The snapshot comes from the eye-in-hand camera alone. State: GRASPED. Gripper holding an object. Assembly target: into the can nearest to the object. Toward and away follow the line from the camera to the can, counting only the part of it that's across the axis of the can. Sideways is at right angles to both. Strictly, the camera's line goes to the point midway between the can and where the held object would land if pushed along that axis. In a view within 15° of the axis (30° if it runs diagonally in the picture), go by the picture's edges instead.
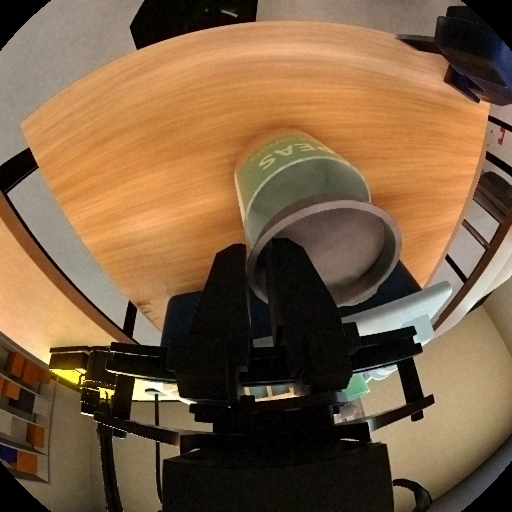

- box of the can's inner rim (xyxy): [246, 159, 369, 267]
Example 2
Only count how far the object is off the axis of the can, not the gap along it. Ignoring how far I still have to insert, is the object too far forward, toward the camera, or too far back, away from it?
It's too far back.
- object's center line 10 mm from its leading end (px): (328, 269)
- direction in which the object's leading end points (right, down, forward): [-0.04, -0.72, 0.69]
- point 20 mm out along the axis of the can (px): (329, 250)
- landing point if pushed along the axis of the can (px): (312, 232)
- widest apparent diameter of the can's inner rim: 129 px
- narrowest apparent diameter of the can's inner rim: 101 px
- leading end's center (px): (322, 252)
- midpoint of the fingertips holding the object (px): (256, 266)
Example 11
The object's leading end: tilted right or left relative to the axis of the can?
right
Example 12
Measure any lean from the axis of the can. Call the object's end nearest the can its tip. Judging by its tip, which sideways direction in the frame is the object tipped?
Right
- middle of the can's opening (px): (312, 221)
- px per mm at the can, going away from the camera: 1.6
